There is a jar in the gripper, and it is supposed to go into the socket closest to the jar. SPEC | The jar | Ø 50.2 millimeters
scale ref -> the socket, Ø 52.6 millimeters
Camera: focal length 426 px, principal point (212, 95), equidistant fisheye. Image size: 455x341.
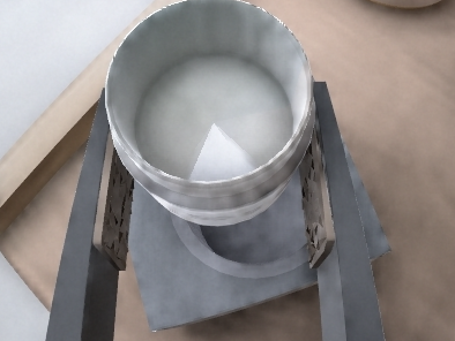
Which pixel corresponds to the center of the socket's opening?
(254, 189)

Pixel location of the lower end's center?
(217, 148)

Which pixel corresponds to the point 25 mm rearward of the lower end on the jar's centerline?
(213, 122)

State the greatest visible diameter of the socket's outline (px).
149

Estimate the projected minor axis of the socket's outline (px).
141

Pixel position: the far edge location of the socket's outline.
(230, 126)

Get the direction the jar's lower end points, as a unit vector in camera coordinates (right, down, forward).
[0.05, 0.40, 0.92]

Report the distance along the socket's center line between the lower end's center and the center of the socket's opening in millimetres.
19 mm

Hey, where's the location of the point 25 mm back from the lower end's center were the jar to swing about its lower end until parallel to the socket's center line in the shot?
(202, 115)

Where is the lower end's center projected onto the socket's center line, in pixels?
(250, 173)

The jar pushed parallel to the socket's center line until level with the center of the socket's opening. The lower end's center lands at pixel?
(225, 167)

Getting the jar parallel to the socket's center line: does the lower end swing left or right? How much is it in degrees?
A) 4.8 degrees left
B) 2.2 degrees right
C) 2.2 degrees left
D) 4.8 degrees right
D

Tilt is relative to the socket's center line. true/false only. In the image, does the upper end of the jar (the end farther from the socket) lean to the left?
false

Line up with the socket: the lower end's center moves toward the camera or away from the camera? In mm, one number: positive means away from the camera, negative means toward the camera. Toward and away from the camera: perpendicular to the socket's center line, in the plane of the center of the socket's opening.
-12

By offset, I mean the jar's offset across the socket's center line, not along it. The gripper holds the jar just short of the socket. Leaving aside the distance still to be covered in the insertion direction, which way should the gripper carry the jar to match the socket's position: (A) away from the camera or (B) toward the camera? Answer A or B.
B

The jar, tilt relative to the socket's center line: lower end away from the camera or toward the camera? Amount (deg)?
6.7 degrees away
